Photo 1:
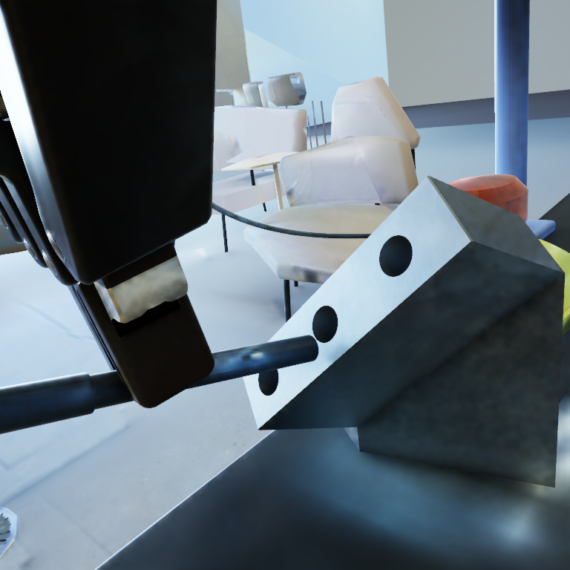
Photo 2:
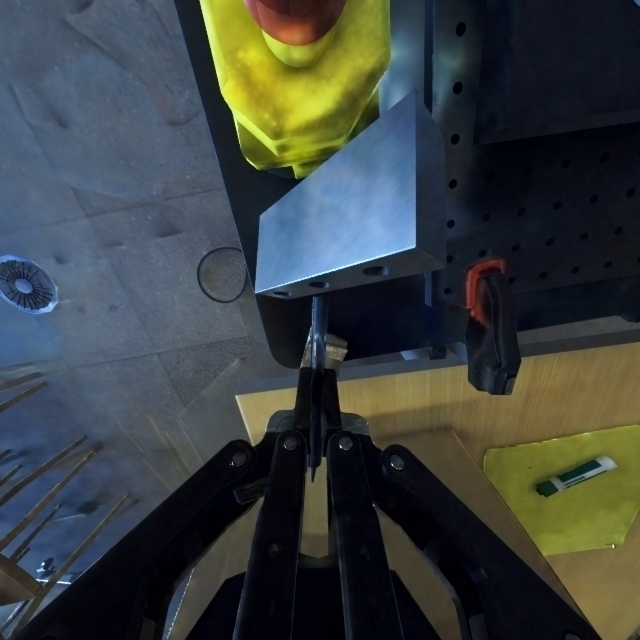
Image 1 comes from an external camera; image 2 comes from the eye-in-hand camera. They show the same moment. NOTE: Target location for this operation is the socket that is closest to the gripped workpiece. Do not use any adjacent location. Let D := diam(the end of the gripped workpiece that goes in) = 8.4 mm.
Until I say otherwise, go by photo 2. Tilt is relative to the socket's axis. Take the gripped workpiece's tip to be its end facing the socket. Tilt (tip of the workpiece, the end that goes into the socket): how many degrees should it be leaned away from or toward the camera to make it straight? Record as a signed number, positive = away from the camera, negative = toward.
14°
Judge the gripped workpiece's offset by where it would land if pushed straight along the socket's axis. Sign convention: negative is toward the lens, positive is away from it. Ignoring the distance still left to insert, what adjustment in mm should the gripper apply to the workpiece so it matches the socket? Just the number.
-8
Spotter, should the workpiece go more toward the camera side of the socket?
Yes
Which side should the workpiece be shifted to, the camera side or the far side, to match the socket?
The camera side, 8 mm.
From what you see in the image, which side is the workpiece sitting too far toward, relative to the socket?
The right
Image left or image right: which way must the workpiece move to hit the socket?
Image left
